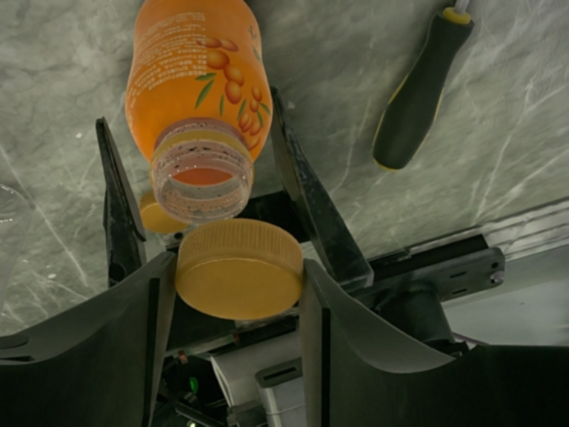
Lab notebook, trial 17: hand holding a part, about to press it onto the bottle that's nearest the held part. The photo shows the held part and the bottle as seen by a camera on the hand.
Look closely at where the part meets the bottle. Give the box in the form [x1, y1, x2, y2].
[110, 90, 380, 360]
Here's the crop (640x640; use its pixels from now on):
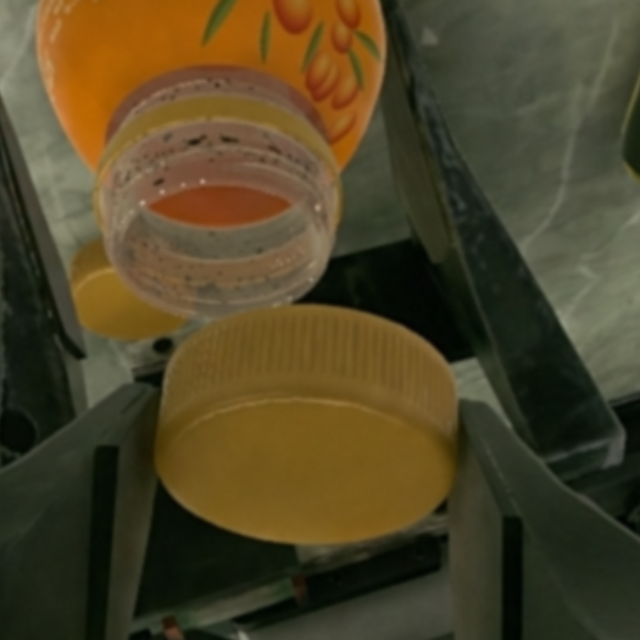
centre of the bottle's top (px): (222, 255)
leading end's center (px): (312, 396)
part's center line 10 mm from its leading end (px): (307, 459)
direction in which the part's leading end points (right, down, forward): [0.00, -0.76, 0.65]
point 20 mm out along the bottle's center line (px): (225, 357)
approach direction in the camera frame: [-0.14, -0.77, 0.62]
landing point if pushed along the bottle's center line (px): (297, 230)
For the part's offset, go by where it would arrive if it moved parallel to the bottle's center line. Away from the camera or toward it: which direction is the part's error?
Toward the camera.
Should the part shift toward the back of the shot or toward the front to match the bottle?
Toward the back
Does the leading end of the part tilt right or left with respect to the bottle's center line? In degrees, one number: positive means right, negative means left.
8
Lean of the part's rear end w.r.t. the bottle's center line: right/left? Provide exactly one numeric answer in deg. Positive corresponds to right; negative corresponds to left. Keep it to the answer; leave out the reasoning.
-8
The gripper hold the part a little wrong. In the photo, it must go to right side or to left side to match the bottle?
Left side
